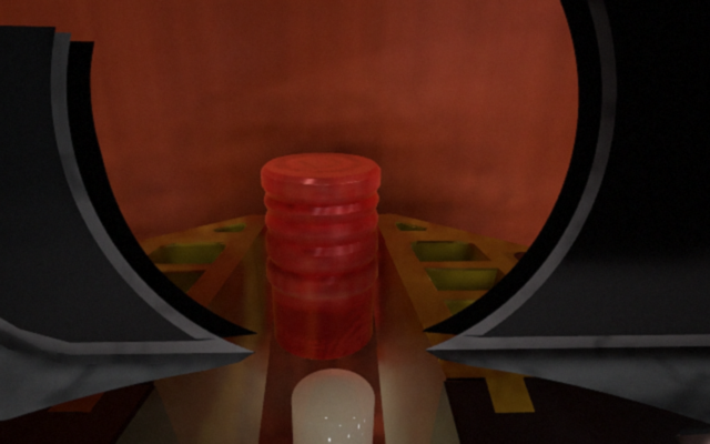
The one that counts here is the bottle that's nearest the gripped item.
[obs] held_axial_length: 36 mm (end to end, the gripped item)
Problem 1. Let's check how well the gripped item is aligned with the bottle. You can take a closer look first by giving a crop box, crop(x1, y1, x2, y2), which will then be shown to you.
crop(120, 44, 520, 444)
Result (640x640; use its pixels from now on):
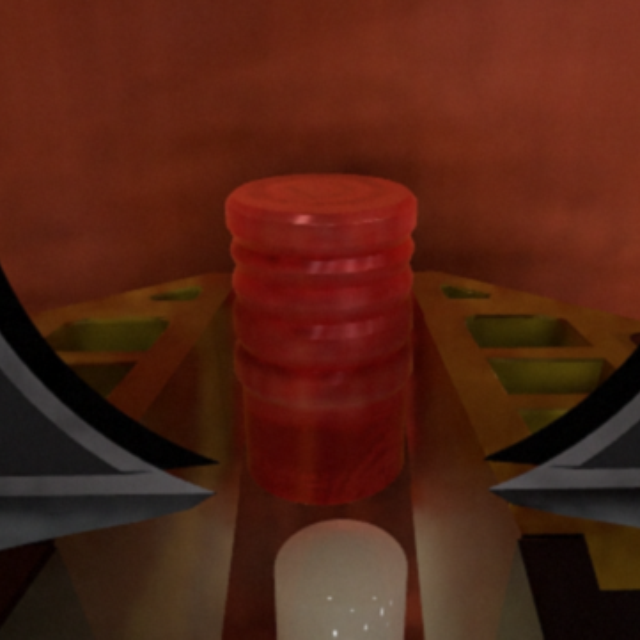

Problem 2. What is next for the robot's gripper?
Swing the gripped item's top 4° to the near side, pivoting on its leading end. Shift the gripped item 2.0 mm right and 2.8 mm to the near side. Then slide it straight on.

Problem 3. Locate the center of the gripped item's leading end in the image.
[326, 460]

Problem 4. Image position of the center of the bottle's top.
[341, 564]

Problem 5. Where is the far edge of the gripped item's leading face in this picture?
[327, 420]

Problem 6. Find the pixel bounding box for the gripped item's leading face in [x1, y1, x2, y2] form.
[248, 420, 404, 508]

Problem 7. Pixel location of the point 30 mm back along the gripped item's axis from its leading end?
[322, 244]

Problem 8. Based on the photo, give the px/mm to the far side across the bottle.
5.4

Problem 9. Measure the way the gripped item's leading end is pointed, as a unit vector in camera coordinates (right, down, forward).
[-0.01, 0.94, 0.34]

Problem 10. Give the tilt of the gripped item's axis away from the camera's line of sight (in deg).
57°

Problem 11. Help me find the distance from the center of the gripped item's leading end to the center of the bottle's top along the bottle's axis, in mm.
15.5 mm

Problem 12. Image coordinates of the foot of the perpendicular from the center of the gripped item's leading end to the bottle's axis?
[341, 473]

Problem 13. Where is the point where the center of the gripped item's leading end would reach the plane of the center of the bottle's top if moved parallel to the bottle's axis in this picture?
[326, 549]

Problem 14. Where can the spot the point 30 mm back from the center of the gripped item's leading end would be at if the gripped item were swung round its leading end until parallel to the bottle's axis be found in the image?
[325, 250]
